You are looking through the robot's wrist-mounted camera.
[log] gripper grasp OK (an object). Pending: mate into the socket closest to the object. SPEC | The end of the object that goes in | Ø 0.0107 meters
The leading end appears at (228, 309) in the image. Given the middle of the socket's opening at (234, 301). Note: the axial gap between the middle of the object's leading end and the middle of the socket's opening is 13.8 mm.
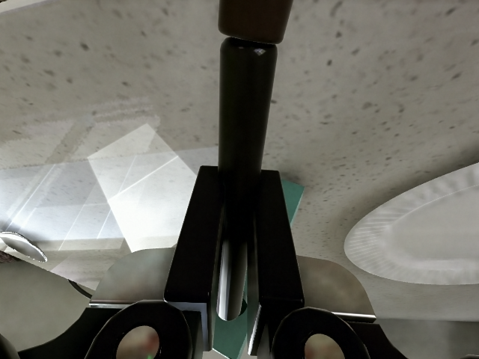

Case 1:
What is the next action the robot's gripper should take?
Swing the object's rear end 5° to the left and 14° toward the bottom of the picture, pivoting on its leading end. Shift the object 2 mm to the right and 6 mm toward the top of the picture. Then guide it straight in.
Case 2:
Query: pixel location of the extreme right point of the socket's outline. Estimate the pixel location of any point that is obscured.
(247, 301)
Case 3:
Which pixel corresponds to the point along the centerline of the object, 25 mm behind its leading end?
(230, 277)
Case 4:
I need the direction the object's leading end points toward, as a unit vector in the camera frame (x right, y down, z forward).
[-0.06, 0.80, 0.60]
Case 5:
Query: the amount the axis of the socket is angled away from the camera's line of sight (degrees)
12
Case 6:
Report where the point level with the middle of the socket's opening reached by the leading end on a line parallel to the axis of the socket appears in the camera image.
(230, 315)
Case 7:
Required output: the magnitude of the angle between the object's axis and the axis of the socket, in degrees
15
